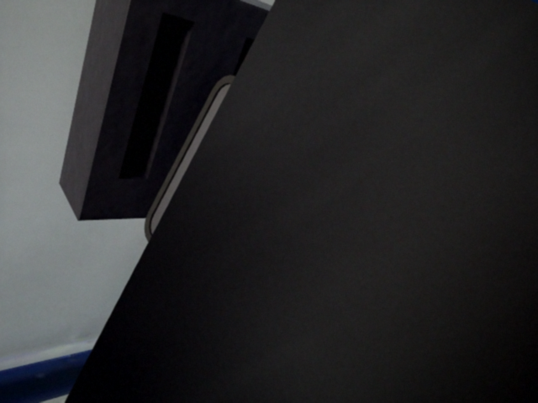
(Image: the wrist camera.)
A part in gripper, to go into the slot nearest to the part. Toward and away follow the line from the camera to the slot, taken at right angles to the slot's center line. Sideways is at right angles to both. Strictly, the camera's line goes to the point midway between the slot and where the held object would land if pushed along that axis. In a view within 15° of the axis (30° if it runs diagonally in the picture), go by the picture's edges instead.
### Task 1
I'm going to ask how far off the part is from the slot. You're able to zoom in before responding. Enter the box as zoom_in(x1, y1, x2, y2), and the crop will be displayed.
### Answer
zoom_in(0, 0, 310, 310)
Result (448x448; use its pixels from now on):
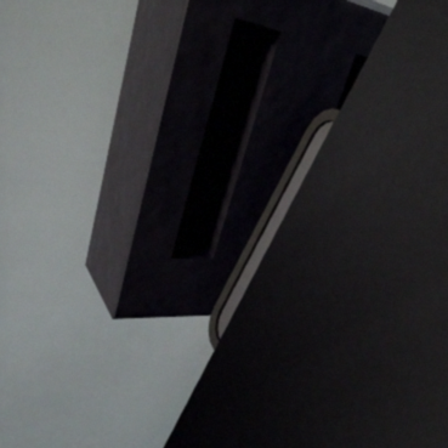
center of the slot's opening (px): (222, 151)
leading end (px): (273, 226)
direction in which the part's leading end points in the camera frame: [-0.60, -0.51, 0.62]
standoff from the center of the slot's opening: 35.1 mm
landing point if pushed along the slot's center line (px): (225, 171)
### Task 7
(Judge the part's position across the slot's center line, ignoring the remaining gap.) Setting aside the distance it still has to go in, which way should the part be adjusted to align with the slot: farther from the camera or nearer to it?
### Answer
Nearer
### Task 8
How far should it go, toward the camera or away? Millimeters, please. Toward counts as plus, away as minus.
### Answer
+6.0 mm
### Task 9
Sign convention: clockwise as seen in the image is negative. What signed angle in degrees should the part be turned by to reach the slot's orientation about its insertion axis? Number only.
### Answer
14
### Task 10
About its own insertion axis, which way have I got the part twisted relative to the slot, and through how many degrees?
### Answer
Clockwise, through 14 degrees.
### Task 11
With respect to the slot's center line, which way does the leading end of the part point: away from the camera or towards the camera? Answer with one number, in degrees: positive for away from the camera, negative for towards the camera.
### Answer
1
